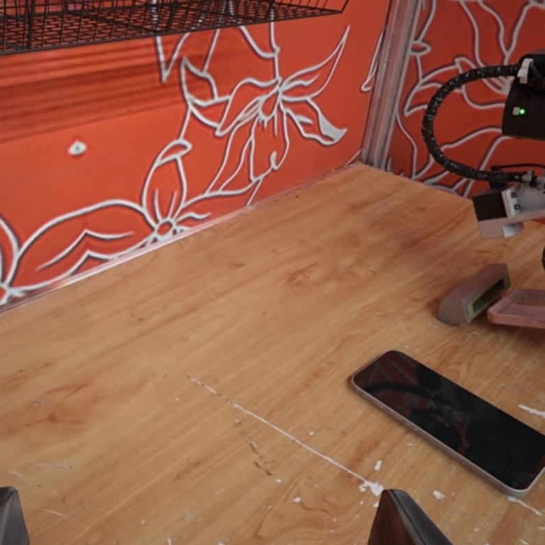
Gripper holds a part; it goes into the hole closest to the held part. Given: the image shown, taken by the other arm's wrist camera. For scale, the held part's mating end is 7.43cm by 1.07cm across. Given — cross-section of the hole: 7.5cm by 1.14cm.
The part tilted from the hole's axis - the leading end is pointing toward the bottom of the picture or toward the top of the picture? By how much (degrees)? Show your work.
Leading end at (499, 304)
30 mm back along its center line: (531, 307)
If it were straight, that would be at (531, 304)
The difference has a component of 2.9 px toward the bottom of the picture
At about 1.03 px/mm, that's 2.9 / 1.03 = 2.8 mm
Its tail end leans asin(2.8 / 30) = 5° that way, so its leading end points toward the top of the picture
So: 5 degrees up
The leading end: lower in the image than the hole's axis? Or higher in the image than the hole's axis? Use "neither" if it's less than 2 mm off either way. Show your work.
Leading end at (499, 304), hole at (489, 295)
Gap along the axis ≈ 9.3 mm
Pushed straight in, it lands at (490, 304)
Its miss has a component of 9.4 px toward the bottom of the picture
Scale that way ≈ 0.97 px/mm
Offset = 9.4 / 0.97 = 9.7 mm
So: Lower
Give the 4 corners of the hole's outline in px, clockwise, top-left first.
(471, 303), (502, 277), (505, 287), (474, 314)
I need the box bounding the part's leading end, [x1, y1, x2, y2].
[485, 289, 512, 320]
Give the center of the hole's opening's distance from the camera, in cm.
65.0 cm
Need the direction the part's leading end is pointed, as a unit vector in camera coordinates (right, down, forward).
[-0.61, -0.04, 0.79]
